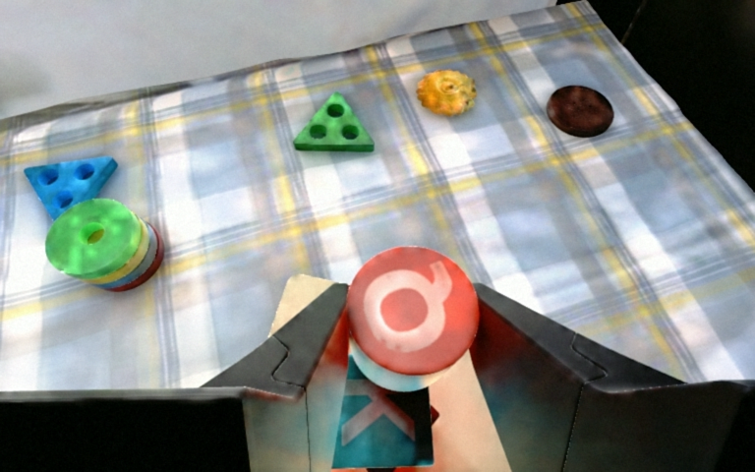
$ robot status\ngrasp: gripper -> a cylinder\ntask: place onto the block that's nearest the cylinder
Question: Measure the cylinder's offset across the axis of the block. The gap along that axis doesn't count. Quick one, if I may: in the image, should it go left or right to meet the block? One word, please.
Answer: left
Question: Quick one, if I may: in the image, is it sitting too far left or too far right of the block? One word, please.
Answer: right
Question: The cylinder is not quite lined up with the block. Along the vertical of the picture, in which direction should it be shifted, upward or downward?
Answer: Downward
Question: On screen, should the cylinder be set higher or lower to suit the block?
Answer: lower
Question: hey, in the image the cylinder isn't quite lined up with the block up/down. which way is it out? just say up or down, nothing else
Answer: up
